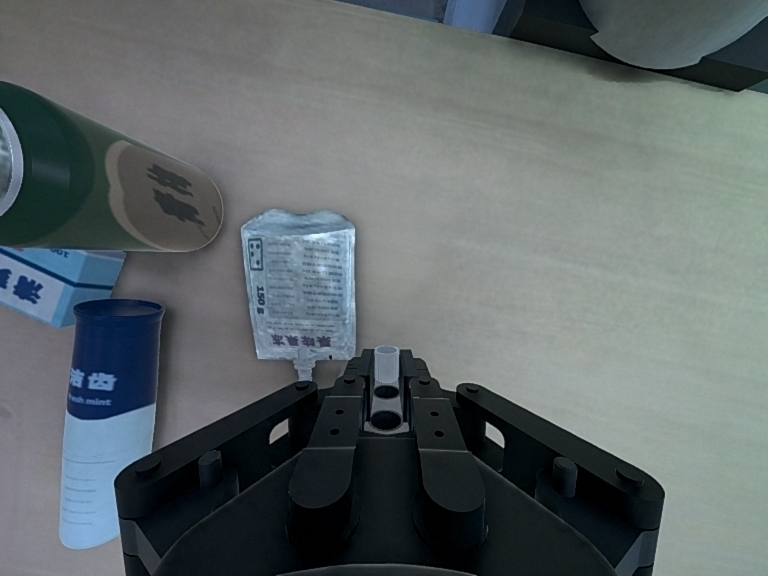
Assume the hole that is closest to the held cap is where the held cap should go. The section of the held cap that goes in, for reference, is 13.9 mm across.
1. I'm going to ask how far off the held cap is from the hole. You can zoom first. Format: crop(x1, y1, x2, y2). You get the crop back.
crop(290, 310, 440, 460)
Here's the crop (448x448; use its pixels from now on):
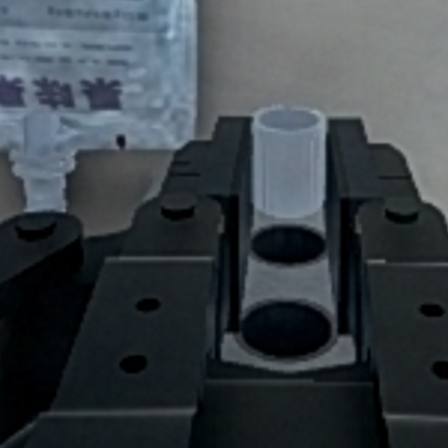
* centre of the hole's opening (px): [286, 328]
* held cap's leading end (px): [287, 204]
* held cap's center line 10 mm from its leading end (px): [288, 154]
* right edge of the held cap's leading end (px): [324, 205]
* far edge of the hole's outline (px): [286, 301]
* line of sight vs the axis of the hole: 57.2 degrees
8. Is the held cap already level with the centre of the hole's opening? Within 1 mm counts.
no
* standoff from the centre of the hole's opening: 23 mm
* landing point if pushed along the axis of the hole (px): [286, 316]
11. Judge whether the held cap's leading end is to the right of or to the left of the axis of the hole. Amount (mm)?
0 mm
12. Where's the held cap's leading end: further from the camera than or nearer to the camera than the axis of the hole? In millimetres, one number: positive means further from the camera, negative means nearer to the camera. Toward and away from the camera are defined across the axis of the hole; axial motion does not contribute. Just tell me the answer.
4
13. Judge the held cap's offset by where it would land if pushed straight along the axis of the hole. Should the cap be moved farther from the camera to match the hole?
No
